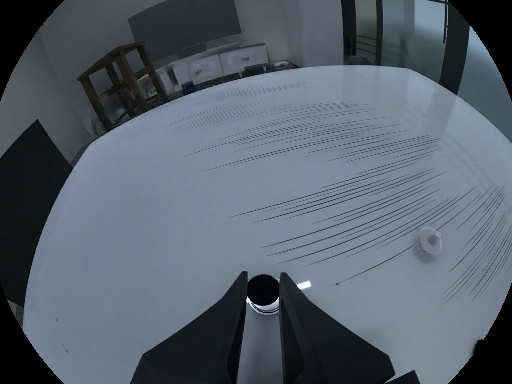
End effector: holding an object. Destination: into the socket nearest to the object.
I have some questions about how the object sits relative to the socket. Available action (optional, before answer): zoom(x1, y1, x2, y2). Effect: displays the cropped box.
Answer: zoom(220, 250, 320, 350)
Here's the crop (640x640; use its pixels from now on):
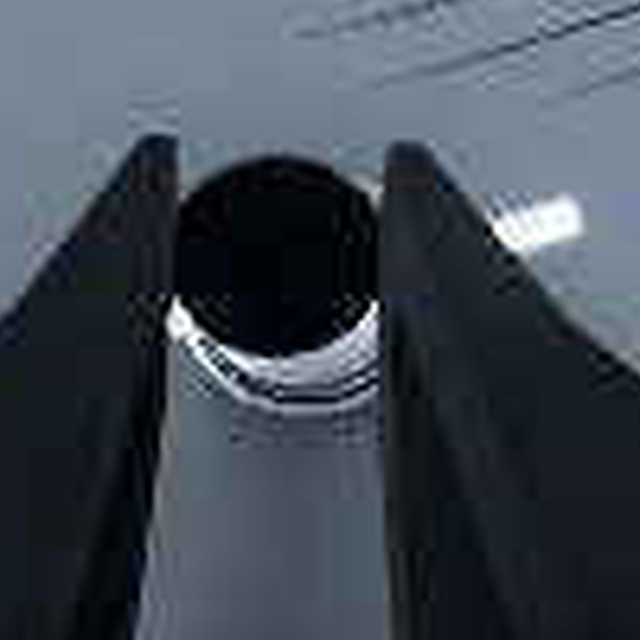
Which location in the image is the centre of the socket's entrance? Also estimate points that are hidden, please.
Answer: [301, 284]
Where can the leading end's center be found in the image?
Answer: [276, 251]
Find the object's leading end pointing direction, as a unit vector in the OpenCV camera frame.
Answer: [0.01, 0.27, 0.96]
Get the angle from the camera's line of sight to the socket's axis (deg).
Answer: 11 degrees
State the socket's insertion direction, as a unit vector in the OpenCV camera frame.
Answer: [0.17, 0.63, 0.76]
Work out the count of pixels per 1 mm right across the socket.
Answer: 9.1
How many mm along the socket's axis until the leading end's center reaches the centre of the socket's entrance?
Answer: Hard to tell from nearly end-on: probably 13 to 28 mm. A look from the side would settle it.
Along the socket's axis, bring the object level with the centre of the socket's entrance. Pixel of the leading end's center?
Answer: [304, 283]
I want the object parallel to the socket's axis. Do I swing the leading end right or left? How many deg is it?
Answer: Unclear from this view: probably between 26 degrees left and 20 degrees right. I'd look again from closer, or from another side.
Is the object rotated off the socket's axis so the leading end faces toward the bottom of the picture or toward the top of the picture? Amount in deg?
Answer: Unclear from this view: probably between 37 degrees up and 9 degrees down. I'd look again from closer, or from another side.
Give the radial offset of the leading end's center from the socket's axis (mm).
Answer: 0.2 mm
